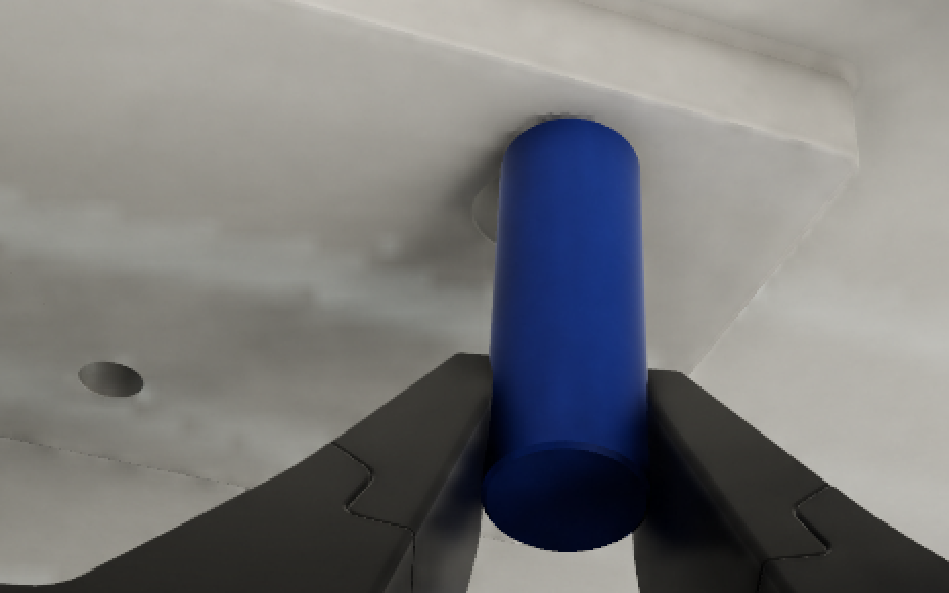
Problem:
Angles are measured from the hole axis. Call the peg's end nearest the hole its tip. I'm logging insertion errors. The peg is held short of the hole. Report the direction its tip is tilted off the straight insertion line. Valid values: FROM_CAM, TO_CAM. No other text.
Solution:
FROM_CAM

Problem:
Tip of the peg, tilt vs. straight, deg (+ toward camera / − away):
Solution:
-10.3°

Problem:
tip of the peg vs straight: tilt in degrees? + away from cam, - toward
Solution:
+10.3°

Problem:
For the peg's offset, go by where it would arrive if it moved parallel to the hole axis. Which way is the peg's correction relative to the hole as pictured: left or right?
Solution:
Left

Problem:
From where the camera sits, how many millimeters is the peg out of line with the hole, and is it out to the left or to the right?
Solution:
3.1 mm, to the right

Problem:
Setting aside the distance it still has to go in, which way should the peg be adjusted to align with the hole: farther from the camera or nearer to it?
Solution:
Farther
